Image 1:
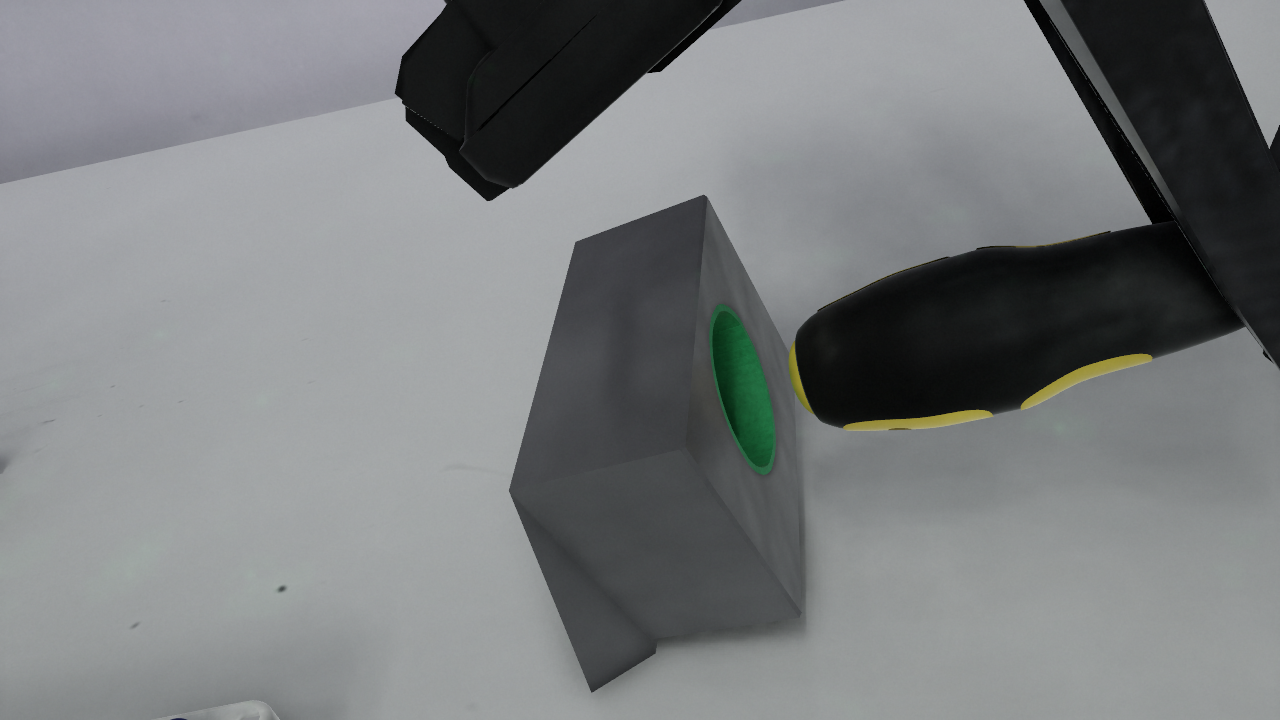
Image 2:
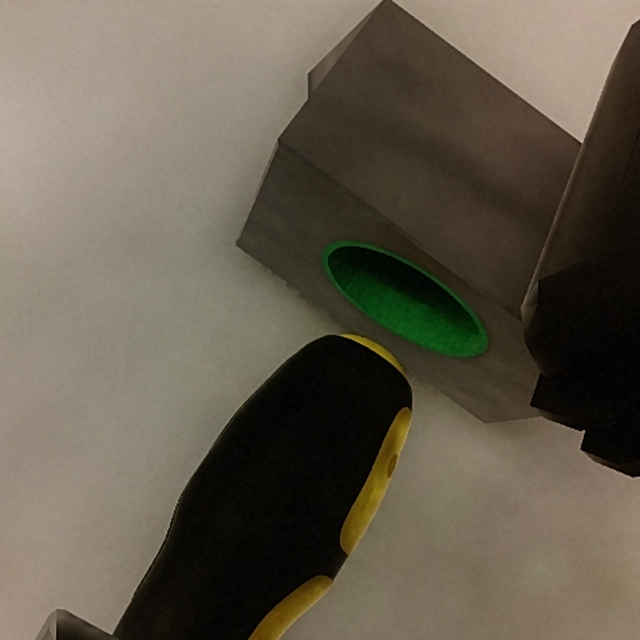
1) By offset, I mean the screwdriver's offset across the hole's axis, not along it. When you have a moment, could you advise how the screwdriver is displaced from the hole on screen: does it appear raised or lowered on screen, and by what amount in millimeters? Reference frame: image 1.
Lowered, 0.8 mm
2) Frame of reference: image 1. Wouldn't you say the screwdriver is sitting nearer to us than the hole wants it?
No
